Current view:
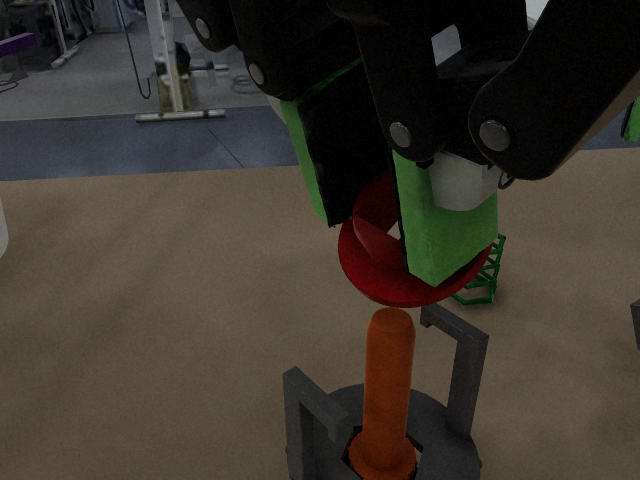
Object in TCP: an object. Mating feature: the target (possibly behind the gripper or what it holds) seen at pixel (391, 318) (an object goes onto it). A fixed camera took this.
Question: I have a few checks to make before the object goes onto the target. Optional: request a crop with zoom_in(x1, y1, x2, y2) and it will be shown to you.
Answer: zoom_in(310, 140, 580, 410)
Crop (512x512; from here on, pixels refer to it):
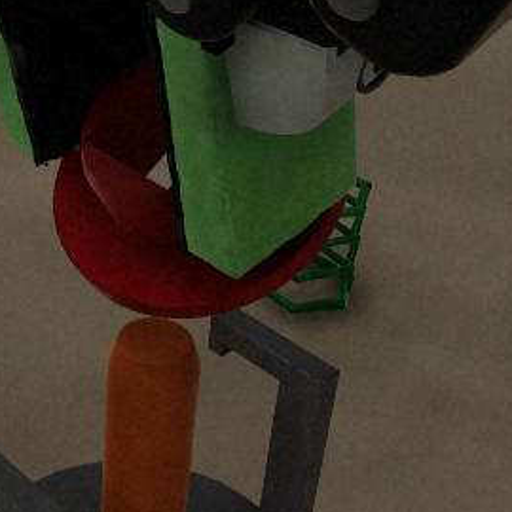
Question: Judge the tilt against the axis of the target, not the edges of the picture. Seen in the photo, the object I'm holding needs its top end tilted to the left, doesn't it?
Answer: No
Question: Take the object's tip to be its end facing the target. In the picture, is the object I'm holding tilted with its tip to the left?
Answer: No
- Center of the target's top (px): (154, 339)
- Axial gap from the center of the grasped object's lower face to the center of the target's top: 26.6 mm
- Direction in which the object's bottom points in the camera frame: [0.42, 0.51, 0.75]
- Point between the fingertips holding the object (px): (169, 168)
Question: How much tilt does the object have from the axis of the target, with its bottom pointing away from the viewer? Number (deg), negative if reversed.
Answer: 27
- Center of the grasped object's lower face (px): (199, 185)
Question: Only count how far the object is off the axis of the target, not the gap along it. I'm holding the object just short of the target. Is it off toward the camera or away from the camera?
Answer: It's off away from the camera.
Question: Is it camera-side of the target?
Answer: No.
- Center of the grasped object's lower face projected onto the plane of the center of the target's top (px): (185, 337)
